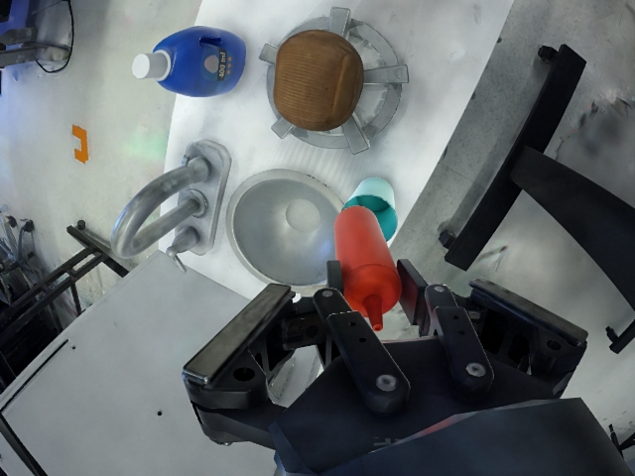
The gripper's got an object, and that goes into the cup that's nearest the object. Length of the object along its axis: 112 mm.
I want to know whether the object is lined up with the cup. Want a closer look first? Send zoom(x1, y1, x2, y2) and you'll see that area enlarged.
zoom(210, 160, 400, 350)
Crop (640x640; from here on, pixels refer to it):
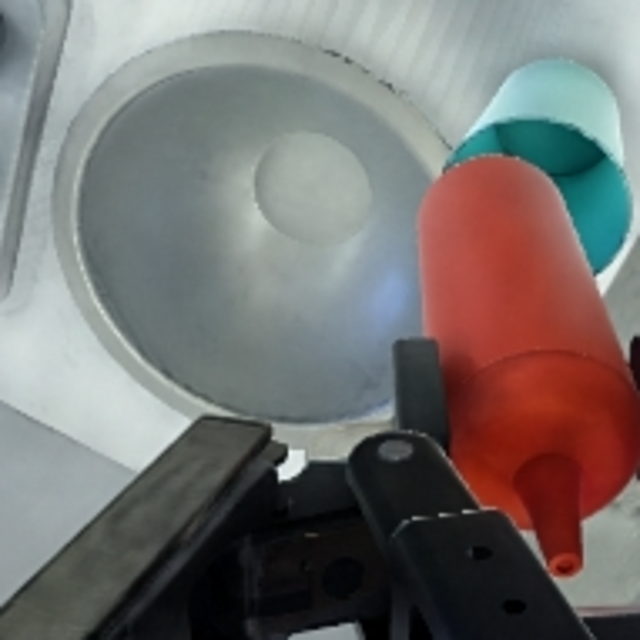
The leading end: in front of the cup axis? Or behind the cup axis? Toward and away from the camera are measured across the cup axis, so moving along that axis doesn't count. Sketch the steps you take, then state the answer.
Leading end at (491, 221), cup at (533, 208)
Gap along the axis ≈ 18.5 mm
Pushed straight in, it lands at (502, 189)
Its miss has a component of 9.6 px toward the viewer
Scale that way ≈ 3.66 px/mm
Offset = 9.6 / 3.66 = 2.6 mm
Answer: In front
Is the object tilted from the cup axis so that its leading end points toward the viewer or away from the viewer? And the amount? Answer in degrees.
Away, 4°
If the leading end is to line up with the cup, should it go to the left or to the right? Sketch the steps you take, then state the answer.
Leading end at (491, 221), cup at (533, 208)
Gap along the axis ≈ 18.5 mm
Pushed straight in, it lands at (502, 189)
Its miss has a component of 35.8 px to the left
Scale that way ≈ 4.05 px/mm
Offset = 35.8 / 4.05 = 8.8 mm
Answer: Right
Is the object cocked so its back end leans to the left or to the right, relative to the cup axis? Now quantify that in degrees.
Right, 13°
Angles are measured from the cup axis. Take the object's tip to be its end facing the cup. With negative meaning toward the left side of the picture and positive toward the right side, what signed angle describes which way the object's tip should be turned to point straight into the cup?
+13°
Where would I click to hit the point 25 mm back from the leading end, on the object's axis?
(503, 271)
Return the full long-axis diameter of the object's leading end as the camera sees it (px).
147 px
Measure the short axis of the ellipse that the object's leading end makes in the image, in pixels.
132 px
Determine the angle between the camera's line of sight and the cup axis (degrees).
25°
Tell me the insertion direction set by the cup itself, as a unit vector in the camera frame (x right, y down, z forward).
[0.25, -0.46, 0.85]
